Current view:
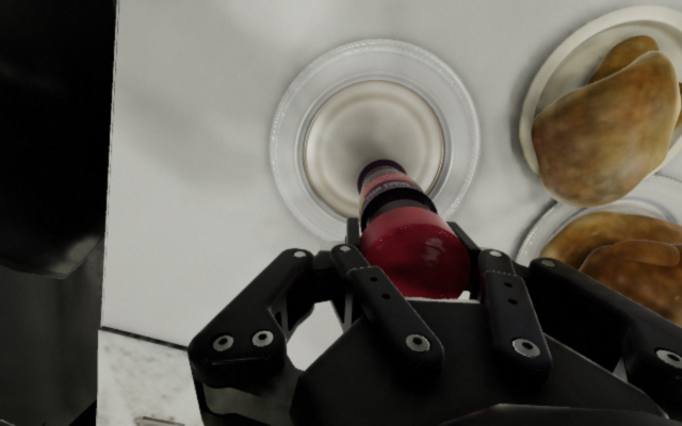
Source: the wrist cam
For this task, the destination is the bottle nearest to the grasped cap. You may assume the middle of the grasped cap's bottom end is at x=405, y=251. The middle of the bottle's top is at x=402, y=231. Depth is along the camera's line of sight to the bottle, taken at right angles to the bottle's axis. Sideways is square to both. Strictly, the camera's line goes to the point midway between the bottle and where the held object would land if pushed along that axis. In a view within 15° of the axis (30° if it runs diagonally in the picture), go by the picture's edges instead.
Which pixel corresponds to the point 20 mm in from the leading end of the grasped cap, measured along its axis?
x=414, y=273

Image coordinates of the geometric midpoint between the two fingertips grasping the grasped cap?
x=398, y=232

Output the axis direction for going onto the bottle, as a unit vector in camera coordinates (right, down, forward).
[0.02, -0.37, 0.93]

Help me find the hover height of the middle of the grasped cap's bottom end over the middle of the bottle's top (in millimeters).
30.5 mm

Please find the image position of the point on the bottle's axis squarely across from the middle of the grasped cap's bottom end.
x=412, y=257

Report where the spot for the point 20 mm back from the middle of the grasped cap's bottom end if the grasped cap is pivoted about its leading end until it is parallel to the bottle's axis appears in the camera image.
x=414, y=273

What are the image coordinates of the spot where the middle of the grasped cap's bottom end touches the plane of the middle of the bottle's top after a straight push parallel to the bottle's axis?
x=396, y=227

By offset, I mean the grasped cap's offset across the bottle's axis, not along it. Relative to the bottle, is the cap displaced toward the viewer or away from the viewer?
Toward the viewer

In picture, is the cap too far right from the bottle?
No

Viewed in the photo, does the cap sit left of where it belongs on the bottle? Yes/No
Yes

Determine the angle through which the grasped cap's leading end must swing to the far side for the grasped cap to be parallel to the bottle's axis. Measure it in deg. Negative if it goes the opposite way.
0
